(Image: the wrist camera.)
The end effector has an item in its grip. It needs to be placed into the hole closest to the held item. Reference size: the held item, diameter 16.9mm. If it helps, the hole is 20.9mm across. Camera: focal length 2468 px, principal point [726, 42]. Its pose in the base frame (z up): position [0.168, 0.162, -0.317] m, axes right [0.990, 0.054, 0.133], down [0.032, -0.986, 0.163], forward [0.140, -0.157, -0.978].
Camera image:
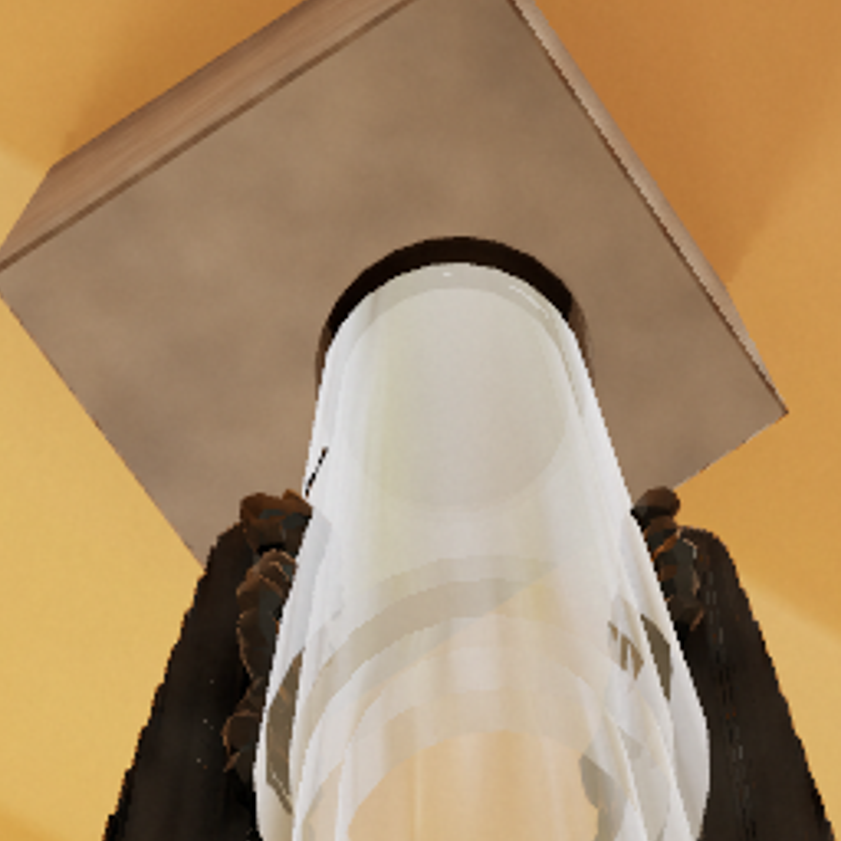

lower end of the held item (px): [454, 391]
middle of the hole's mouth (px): [456, 372]
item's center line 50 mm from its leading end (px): [473, 629]
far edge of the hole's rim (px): [467, 505]
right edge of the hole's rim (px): [595, 358]
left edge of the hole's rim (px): [314, 386]
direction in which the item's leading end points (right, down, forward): [-0.13, -0.07, 0.99]
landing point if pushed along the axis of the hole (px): [445, 292]

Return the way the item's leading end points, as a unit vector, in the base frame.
[0.01, -0.09, -1.00]

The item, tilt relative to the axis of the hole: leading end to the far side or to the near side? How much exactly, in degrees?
far side, 5°

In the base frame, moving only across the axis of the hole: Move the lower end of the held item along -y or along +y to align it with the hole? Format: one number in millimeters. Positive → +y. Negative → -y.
-6

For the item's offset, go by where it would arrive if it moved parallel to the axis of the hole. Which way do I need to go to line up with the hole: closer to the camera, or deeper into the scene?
Deeper into the scene.

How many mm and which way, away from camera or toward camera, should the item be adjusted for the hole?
6 mm away from the camera.

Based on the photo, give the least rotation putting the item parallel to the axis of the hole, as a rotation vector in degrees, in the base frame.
[5, 1, 0]

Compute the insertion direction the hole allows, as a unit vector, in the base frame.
[0.00, 0.00, -1.00]

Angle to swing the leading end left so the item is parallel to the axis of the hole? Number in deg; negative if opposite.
0
